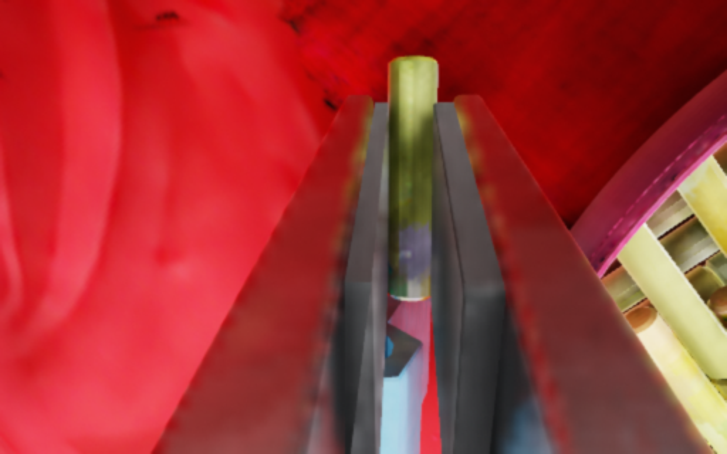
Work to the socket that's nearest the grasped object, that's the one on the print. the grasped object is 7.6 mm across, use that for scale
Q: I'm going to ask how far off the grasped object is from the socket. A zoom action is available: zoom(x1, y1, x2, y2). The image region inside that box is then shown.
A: zoom(260, 90, 570, 400)
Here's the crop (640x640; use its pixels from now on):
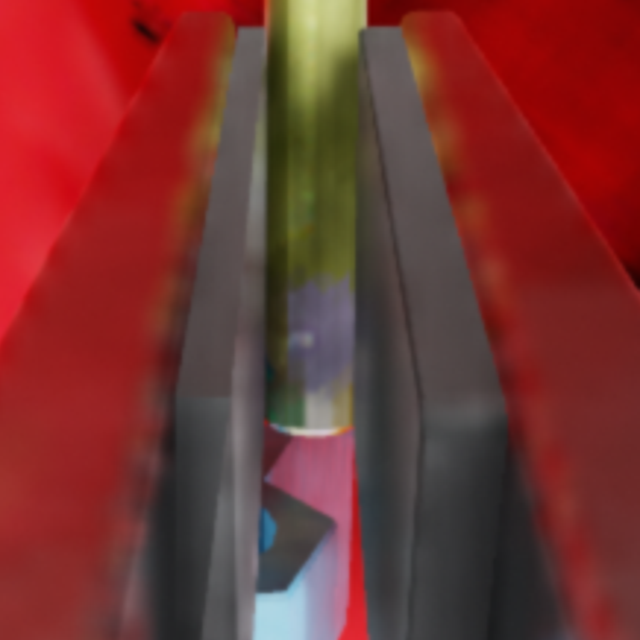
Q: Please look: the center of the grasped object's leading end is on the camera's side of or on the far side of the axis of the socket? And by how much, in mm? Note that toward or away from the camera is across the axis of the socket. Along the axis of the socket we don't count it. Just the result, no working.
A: far side, 6.6 mm
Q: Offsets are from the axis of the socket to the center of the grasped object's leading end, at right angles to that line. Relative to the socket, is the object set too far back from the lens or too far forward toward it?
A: Too far back from the lens, 6.6 mm.
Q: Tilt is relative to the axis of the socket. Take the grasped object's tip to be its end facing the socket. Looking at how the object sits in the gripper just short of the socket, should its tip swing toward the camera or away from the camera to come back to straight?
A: Its tip should swing 9° away from the camera.
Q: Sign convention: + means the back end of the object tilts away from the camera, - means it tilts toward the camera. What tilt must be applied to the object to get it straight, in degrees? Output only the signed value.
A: -9
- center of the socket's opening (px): (189, 528)
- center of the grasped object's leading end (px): (312, 426)
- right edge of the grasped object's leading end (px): (361, 426)
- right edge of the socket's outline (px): (277, 530)
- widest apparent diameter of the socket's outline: 173 px
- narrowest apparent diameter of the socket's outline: 84 px
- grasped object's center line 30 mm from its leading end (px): (316, 34)
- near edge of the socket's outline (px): (184, 574)
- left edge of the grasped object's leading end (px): (263, 425)
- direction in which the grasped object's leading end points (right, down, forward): [0.00, 0.99, 0.13]
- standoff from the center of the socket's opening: 5.5 mm
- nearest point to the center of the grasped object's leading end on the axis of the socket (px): (189, 460)
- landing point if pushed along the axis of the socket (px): (310, 490)
